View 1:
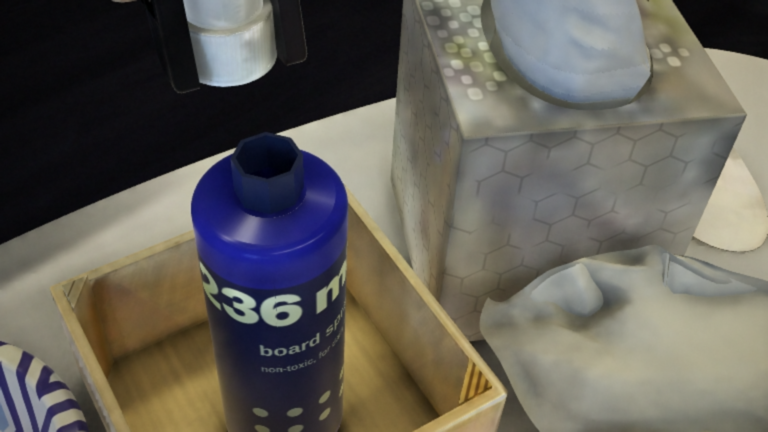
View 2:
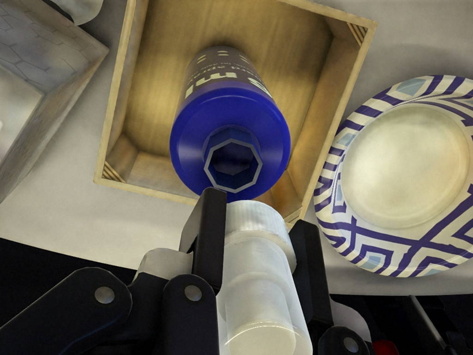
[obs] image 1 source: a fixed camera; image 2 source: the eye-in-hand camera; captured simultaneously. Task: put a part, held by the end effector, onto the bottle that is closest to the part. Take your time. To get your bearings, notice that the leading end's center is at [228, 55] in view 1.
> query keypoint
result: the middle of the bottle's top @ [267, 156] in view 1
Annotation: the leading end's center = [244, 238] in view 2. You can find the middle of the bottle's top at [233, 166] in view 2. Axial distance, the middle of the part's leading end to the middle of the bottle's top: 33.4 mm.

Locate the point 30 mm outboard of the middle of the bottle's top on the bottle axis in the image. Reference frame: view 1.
[262, 80]
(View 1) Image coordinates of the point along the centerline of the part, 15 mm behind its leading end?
[222, 11]
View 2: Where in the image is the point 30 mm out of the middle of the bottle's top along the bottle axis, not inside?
[237, 201]
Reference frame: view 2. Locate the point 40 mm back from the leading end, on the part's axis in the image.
[259, 325]
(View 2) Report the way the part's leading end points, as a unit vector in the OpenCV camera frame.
[-0.07, -0.40, 0.91]
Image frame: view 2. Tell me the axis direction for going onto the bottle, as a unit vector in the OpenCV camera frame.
[-0.06, -0.39, 0.92]
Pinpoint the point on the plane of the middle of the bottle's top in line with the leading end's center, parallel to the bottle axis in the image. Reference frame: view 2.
[238, 194]
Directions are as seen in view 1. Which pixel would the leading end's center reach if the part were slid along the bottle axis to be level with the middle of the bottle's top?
[236, 140]
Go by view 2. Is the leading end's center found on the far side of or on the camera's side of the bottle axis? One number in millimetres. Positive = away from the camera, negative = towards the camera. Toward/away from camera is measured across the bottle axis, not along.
11.9
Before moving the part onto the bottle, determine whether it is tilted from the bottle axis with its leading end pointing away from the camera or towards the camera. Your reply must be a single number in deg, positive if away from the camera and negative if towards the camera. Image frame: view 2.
-1
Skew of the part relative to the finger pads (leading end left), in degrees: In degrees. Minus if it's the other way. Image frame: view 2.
0
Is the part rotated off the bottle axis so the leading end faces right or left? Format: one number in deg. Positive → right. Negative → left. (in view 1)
1
